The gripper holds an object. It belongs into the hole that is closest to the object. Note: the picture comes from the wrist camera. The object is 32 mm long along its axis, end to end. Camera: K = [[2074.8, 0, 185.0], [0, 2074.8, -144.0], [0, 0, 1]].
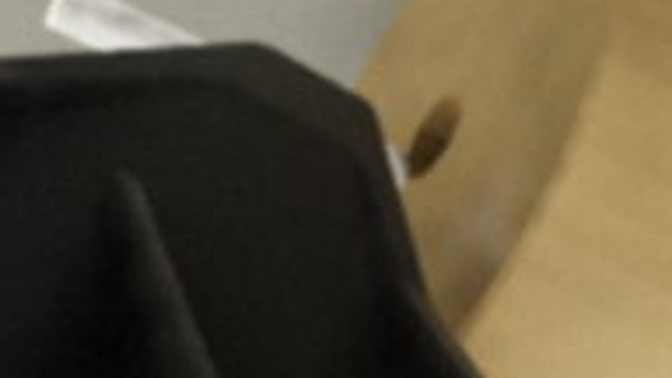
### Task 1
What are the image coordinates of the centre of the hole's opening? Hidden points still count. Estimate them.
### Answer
[433, 135]

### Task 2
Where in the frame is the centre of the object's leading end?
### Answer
[396, 177]

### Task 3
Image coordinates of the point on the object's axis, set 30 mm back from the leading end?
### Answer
[74, 8]

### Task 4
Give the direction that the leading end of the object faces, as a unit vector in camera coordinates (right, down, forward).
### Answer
[0.85, 0.47, 0.23]

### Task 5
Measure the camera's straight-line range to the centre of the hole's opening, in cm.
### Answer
18.1 cm

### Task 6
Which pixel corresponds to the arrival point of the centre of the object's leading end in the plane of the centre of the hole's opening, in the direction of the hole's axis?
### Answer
[447, 203]

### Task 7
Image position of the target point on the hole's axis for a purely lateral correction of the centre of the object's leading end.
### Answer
[385, 111]

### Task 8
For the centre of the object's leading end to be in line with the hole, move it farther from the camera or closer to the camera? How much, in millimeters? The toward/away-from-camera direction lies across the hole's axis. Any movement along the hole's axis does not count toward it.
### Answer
farther, 9.7 mm

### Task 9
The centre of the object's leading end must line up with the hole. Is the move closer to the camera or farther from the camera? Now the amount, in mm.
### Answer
farther, 9.7 mm

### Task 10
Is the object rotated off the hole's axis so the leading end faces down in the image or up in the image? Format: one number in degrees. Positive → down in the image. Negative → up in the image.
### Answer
1

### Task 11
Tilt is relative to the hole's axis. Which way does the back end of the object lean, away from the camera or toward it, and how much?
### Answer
Toward the camera, 3 degrees.
